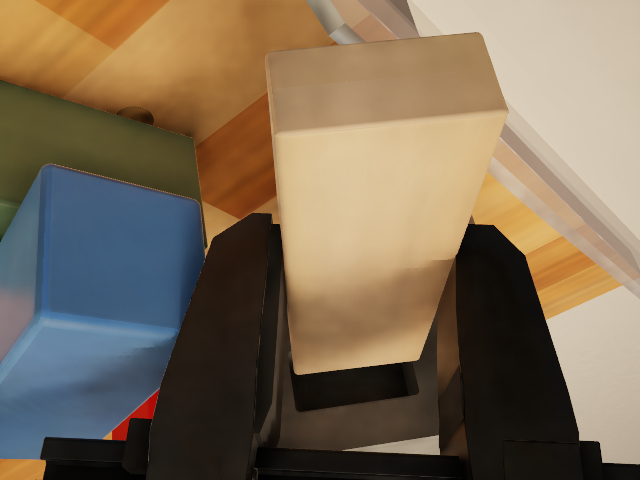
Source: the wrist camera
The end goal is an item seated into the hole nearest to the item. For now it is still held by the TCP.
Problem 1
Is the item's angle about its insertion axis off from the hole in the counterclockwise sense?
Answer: No.

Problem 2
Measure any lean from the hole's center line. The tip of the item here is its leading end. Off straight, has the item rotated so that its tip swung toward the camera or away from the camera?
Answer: Away from the camera

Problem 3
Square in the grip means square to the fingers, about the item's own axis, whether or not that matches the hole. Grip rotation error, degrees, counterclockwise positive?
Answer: +10°

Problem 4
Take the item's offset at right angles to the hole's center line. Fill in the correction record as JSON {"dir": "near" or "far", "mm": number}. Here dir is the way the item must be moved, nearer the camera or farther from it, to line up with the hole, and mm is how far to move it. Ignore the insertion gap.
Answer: {"dir": "near", "mm": 3.9}

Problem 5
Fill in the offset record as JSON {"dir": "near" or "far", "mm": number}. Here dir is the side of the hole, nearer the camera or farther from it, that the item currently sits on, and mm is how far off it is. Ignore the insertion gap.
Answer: {"dir": "far", "mm": 3.9}

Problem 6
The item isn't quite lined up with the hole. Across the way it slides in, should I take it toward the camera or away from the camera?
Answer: toward

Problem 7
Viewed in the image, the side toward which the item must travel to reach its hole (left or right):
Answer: Right
